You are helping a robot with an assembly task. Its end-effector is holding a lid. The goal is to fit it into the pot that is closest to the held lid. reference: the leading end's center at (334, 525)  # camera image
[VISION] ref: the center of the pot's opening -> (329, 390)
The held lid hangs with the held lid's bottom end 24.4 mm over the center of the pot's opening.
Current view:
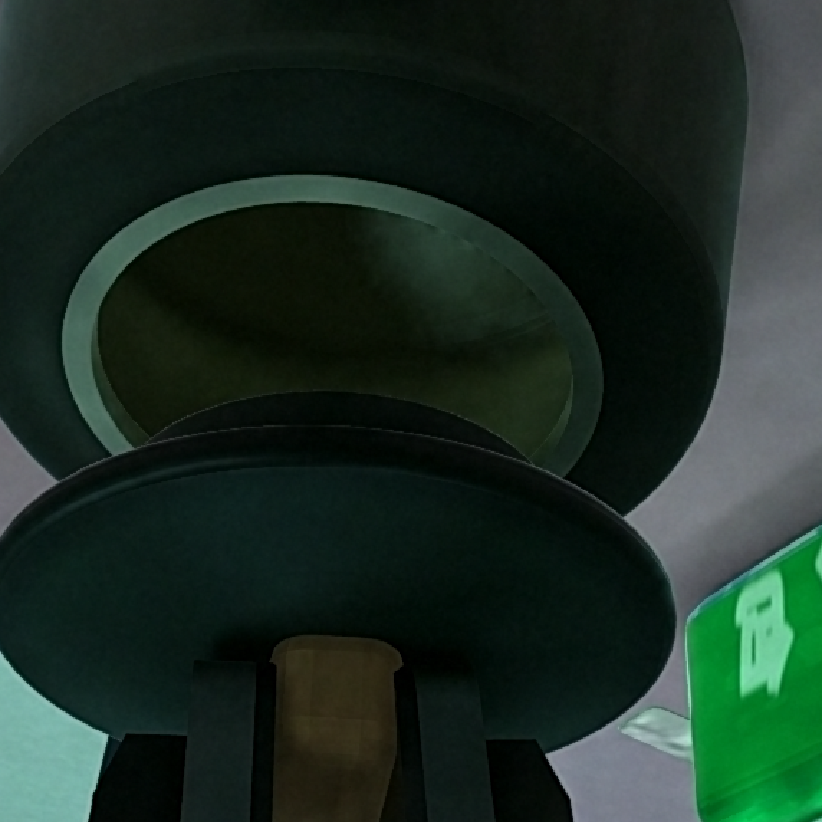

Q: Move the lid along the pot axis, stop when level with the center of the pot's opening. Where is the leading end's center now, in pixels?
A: (357, 345)
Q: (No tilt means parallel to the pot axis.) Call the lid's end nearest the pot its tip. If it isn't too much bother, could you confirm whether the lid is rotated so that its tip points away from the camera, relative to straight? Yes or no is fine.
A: No
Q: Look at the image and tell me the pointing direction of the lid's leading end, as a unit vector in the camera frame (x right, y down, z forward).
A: [0.04, -0.78, 0.62]
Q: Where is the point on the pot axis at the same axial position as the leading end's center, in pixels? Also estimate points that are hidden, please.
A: (304, 569)
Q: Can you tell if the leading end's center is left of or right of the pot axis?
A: right
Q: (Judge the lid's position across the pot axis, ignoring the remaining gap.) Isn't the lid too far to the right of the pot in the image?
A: Yes
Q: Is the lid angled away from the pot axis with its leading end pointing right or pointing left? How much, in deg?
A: 4° left
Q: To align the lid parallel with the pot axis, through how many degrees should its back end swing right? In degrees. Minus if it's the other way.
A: -4
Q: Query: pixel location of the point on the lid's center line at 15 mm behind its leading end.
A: (327, 670)
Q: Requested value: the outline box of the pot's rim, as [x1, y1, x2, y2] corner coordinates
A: [91, 200, 573, 536]
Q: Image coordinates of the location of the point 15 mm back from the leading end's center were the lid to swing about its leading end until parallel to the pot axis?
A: (317, 662)
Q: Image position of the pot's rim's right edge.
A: (569, 423)
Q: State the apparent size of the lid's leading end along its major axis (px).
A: 444
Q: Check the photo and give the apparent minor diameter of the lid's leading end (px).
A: 242
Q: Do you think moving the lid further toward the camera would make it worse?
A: Yes
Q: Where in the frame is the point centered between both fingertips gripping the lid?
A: (326, 791)
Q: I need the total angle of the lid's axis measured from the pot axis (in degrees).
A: 6
